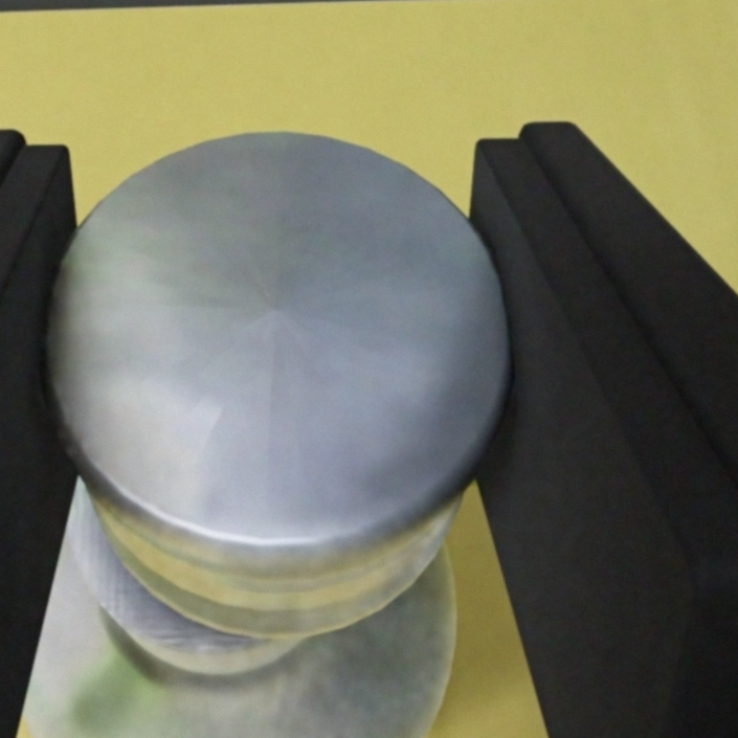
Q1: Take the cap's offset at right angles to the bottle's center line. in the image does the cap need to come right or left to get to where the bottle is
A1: left

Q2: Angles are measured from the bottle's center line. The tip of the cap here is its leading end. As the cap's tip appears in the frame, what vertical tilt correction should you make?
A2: Tip tilted up

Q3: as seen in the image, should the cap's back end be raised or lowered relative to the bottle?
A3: it should be lowered.
